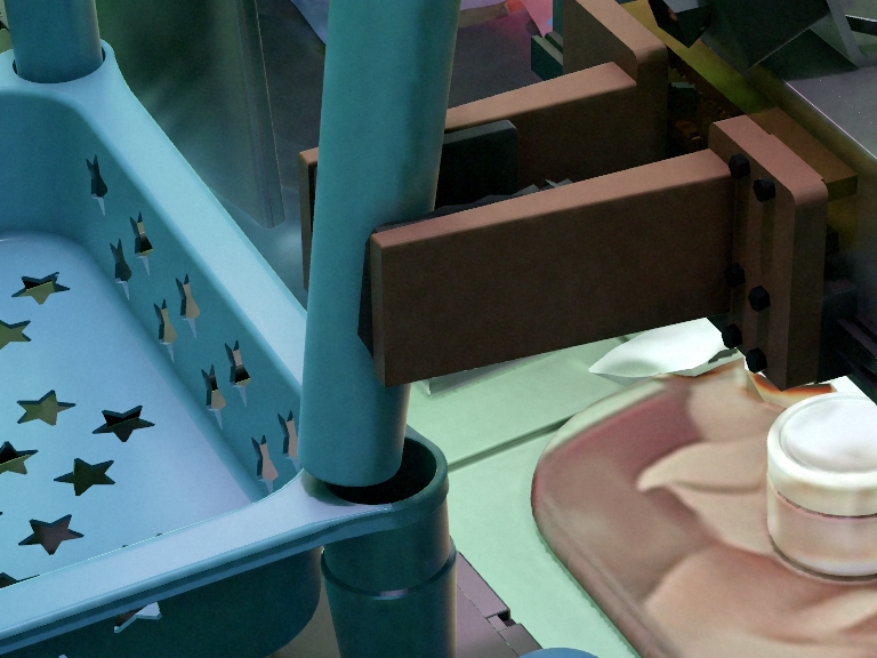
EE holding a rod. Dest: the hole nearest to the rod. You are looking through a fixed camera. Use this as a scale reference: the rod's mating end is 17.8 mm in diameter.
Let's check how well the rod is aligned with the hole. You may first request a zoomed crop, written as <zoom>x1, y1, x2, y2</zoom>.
<zoom>170, 150, 620, 600</zoom>
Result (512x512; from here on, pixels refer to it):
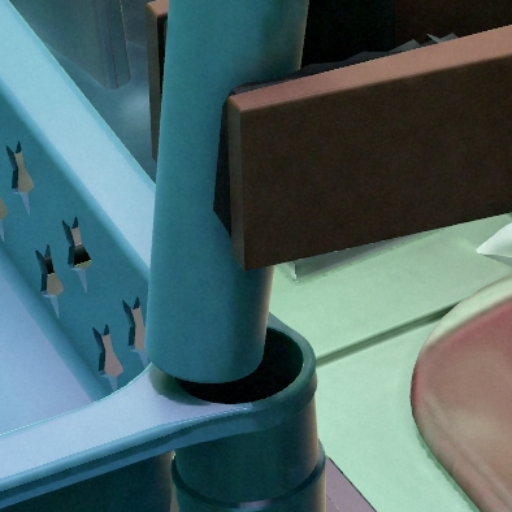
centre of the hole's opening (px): (237, 362)
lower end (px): (203, 356)
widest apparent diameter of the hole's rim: 130 px
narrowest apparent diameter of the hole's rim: 77 px
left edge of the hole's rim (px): (172, 370)
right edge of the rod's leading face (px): (262, 358)
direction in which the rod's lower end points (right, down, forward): [-0.10, 0.87, 0.49]
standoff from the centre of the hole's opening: 3 mm
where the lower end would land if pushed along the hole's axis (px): (204, 370)
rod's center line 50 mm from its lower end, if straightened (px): (171, 70)
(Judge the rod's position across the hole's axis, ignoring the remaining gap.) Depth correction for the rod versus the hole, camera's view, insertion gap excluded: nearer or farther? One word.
farther
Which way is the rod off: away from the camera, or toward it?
toward
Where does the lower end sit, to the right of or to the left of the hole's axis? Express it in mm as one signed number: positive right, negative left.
-5
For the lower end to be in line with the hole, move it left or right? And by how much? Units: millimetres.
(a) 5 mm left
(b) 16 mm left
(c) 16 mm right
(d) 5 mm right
d
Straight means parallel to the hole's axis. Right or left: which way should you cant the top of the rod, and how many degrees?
Left, 10.2 degrees
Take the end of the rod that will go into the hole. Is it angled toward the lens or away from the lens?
Toward the lens
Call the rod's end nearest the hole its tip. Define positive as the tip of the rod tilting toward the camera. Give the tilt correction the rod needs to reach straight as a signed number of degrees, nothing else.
-3.8
